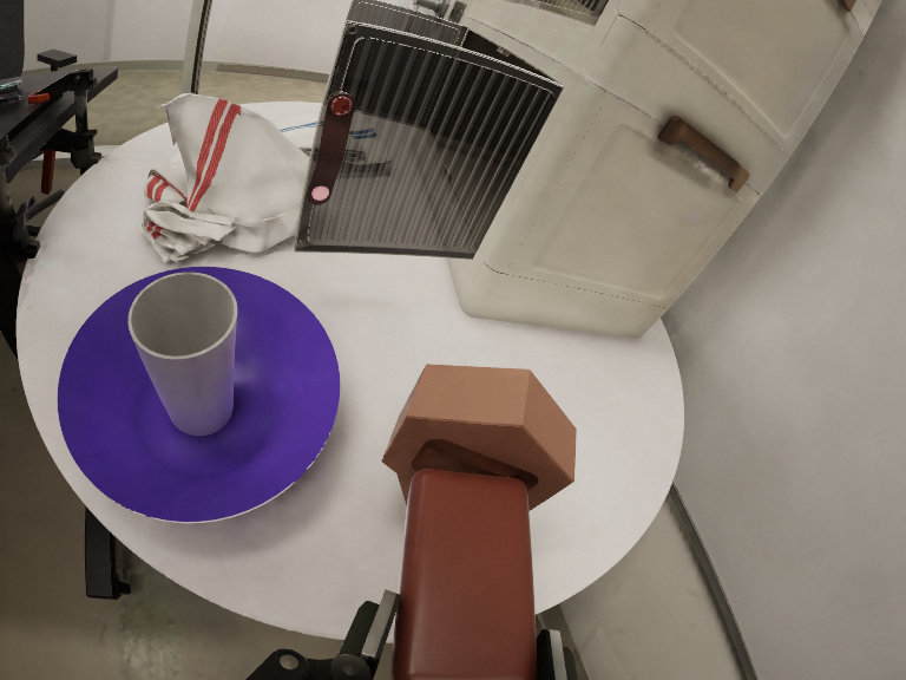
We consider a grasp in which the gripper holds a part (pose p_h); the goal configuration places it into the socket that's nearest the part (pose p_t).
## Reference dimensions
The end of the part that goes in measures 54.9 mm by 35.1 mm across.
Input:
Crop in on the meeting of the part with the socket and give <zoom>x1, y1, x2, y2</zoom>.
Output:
<zoom>280, 250, 710, 680</zoom>
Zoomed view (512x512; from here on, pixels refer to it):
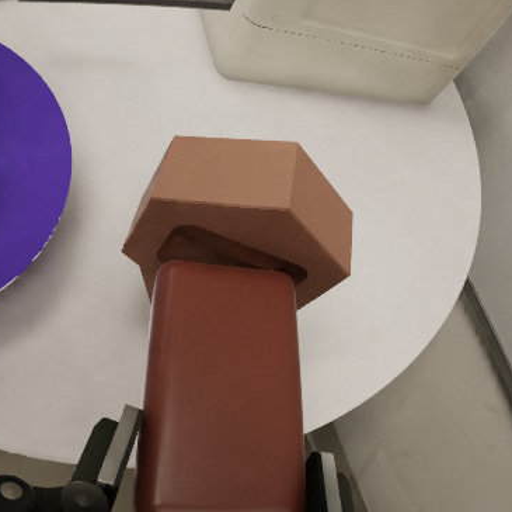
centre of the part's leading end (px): (222, 279)
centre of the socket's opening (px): (230, 267)
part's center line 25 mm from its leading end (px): (220, 335)
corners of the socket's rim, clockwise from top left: (180, 218), (316, 271), (270, 304), (151, 259)
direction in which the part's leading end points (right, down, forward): [0.04, -0.66, 0.75]
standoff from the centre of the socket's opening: 7.6 mm
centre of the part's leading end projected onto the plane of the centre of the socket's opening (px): (225, 264)

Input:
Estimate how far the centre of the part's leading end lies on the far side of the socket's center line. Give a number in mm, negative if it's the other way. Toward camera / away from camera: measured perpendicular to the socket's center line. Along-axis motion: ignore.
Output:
-1.6

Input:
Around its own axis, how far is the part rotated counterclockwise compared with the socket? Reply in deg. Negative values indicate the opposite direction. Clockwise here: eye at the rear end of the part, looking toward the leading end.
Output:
12.0

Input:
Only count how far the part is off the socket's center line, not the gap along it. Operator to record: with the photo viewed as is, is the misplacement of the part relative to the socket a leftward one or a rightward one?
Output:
Leftward

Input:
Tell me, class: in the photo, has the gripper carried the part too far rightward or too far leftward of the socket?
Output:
It has carried it too far leftward.

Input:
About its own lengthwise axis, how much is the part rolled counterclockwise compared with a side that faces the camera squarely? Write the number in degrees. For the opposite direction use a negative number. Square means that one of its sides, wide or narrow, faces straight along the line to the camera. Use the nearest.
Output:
-10.7

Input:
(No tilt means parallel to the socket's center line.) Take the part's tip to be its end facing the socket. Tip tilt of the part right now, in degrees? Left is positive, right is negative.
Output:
+10.3°

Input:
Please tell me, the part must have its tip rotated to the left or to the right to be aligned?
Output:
To the right.
